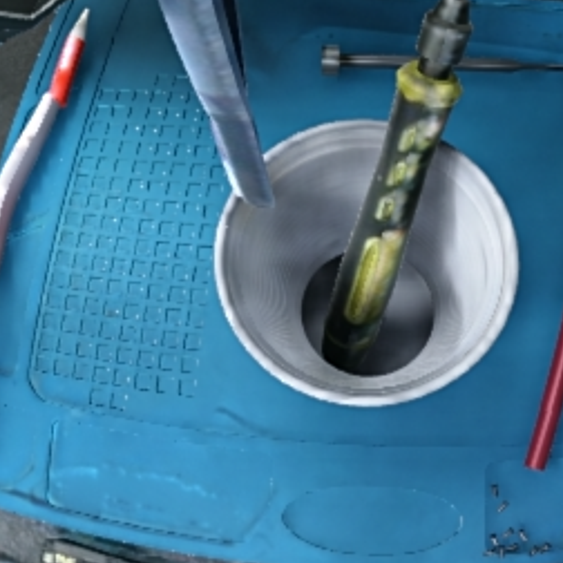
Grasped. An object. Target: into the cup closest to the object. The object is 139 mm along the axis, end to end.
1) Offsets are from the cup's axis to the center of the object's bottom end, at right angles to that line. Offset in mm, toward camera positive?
-16 mm
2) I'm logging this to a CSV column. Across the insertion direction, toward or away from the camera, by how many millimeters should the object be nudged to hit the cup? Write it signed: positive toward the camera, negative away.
16
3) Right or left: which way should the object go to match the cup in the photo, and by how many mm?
Right, 22 mm
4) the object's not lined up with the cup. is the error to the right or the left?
to the left
